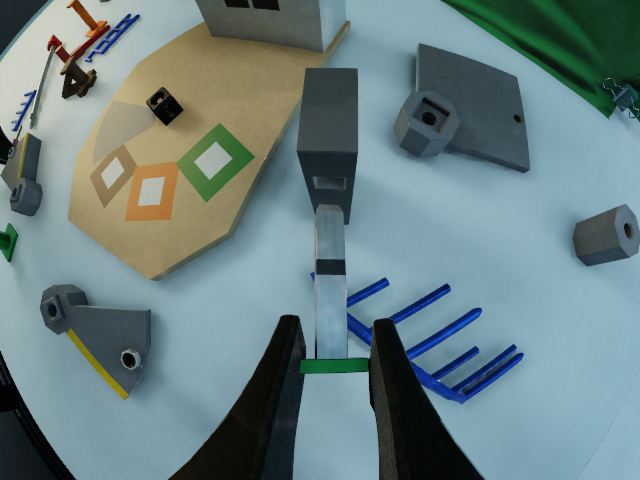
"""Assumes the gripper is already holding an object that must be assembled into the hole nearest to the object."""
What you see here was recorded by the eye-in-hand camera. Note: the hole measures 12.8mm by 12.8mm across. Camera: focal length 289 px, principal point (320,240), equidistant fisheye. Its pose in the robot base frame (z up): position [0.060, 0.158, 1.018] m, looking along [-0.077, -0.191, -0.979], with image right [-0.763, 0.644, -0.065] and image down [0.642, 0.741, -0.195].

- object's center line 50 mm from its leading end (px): (330,330)
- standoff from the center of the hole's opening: 10.6 mm
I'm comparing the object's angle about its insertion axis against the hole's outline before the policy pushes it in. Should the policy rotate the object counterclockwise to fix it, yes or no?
Yes.
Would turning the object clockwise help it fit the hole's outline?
No.
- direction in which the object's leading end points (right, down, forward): [-0.01, -0.93, 0.37]
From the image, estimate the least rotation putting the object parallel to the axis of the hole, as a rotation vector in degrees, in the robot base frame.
[-8, 7, -4]
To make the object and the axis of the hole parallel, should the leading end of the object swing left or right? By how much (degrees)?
right, 4°
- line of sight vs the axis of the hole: 68°
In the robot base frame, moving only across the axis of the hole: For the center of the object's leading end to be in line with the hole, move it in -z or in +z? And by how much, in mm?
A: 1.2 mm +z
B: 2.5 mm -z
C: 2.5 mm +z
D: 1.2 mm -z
C
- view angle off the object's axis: 62°
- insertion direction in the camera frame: [0.06, -0.98, 0.19]
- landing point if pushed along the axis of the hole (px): (329,185)
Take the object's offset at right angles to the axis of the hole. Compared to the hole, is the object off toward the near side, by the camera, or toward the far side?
Toward the far side, 2.5 mm.
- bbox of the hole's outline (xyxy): [313, 176, 345, 189]
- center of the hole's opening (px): (329,183)
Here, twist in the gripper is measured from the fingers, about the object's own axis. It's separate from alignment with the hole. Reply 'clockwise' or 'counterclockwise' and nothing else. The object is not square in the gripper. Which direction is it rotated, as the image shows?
clockwise
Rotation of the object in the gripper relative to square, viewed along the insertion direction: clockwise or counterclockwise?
Clockwise
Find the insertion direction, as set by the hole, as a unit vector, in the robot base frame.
[-0.69, -0.73, 0.00]
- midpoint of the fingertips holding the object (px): (332,343)
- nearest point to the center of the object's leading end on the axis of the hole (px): (328,207)
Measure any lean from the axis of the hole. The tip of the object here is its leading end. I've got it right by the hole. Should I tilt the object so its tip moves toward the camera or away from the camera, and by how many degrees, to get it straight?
Tip toward the camera, 11°
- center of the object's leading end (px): (328,208)
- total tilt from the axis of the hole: 11°
